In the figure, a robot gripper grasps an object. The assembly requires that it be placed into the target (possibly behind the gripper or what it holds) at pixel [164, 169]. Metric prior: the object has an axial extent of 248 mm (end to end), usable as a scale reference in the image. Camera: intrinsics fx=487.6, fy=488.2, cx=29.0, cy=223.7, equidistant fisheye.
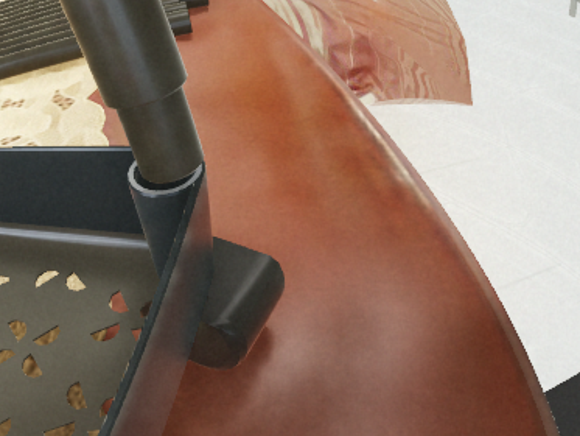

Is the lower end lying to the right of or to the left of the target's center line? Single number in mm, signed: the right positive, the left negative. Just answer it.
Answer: 1.9
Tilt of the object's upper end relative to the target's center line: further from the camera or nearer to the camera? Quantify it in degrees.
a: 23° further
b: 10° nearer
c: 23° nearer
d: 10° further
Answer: d
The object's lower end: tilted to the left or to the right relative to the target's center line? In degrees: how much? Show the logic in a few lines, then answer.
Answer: Lower end at (173, 165)
30 mm back along its center line: (121, 26)
If it were straight, that would be at (139, 29)
The difference has a component of 17.5 px to the left
At about 5.66 px/mm, that's 17.5 / 5.66 = 3.1 mm
Its upper end leans asin(3.1 / 30) = 6° that way, so its lower end points to the right
=> 6° right
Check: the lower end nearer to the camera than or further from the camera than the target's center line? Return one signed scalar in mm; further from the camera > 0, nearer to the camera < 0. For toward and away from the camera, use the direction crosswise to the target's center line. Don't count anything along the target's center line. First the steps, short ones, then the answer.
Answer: Lower end at (173, 165), target at (164, 169)
Gap along the axis ≈ 7.0 mm
Pushed straight in, it lands at (178, 191)
Its miss has a component of 24.9 px nearer to the camera
Scale that way ≈ 2.87 px/mm
Offset = 24.9 / 2.87 = 8.7 mm
=> -8.7
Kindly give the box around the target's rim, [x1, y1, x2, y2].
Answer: [135, 150, 194, 189]
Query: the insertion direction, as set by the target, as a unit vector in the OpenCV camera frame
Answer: [0.34, 0.71, 0.62]
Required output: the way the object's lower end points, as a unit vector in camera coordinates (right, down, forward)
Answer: [0.42, 0.79, 0.45]
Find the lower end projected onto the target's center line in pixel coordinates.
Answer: (159, 144)
